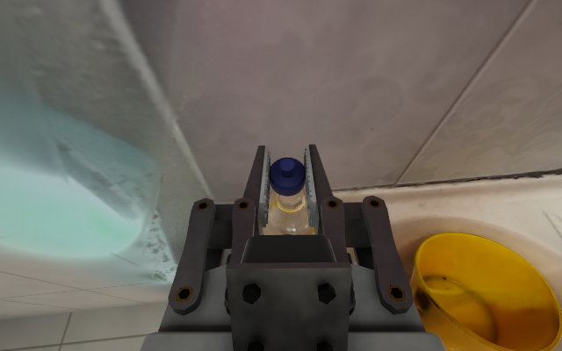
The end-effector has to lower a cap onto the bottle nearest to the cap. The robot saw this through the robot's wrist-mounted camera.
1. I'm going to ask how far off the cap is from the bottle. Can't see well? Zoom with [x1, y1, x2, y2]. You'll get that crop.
[220, 140, 320, 240]
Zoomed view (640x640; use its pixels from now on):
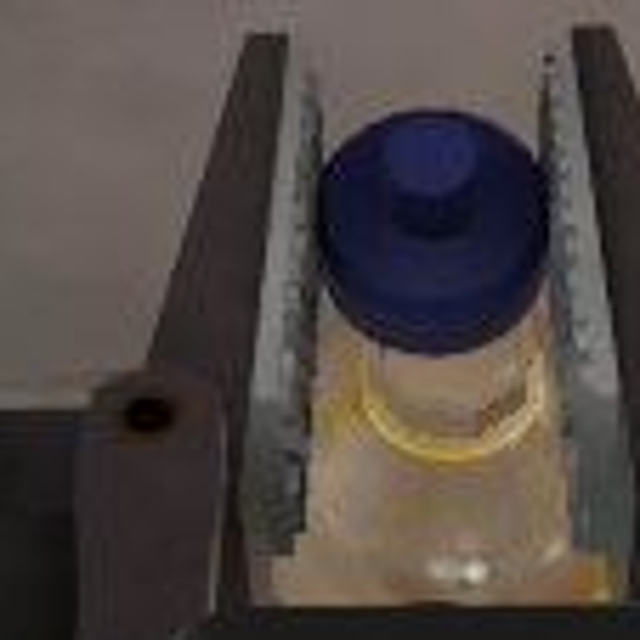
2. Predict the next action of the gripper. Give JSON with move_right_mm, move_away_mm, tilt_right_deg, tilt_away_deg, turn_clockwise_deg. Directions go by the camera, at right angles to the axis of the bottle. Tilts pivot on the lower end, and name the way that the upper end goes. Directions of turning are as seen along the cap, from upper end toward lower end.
{"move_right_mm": 2.2, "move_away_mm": -2.9, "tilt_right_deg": 1, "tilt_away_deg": 6, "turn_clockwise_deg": 0}
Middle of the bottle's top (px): [452, 339]
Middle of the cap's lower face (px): [433, 251]
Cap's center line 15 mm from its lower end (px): [431, 188]
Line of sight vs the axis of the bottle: 28 deg
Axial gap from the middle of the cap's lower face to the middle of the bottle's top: 15 mm
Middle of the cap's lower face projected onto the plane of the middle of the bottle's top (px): [433, 317]
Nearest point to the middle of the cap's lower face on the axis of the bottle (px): [453, 274]
